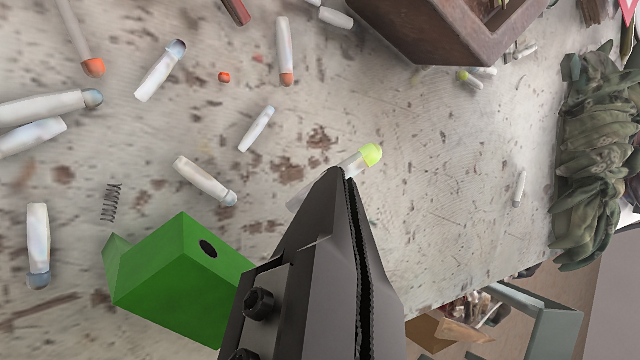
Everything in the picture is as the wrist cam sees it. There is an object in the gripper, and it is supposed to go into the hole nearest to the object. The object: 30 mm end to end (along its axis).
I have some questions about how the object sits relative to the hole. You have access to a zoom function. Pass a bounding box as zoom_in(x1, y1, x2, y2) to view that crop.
zoom_in(130, 100, 390, 360)
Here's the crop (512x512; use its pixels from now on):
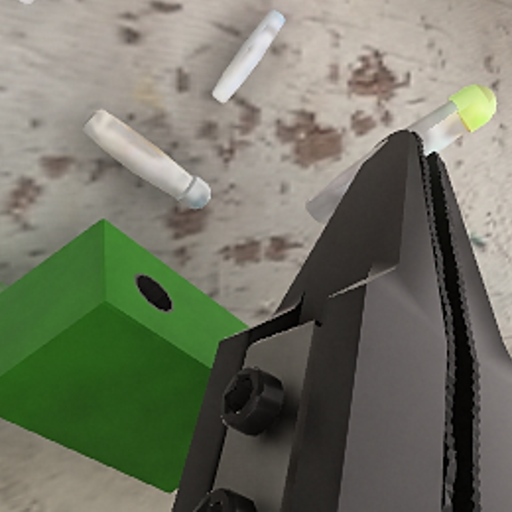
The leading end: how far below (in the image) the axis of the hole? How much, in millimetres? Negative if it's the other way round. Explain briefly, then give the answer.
Leading end at (313, 215), hole at (154, 293)
Gap along the axis ≈ 26.6 mm
Pushed straight in, it lands at (164, 321)
Its miss has a component of 29.2 px down in the image
Scale that way ≈ 6.88 px/mm
Offset = 29.2 / 6.88 = 4.2 mm
Answer: 4.2
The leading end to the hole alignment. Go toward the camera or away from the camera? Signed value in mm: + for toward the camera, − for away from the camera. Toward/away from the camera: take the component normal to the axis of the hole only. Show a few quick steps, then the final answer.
Leading end at (313, 215), hole at (154, 293)
Gap along the axis ≈ 26.6 mm
Pushed straight in, it lands at (164, 321)
Its miss has a component of 8.9 px toward the camera
Scale that way ≈ 3.14 px/mm
Offset = 8.9 / 3.14 = 2.8 mm
Answer: -2.8
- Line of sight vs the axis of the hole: 65°
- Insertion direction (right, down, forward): [-0.81, 0.58, 0.08]
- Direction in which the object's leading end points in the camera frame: [-0.82, 0.57, 0.10]
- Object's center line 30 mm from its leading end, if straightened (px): (489, 89)
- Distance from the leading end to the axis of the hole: 5.1 mm
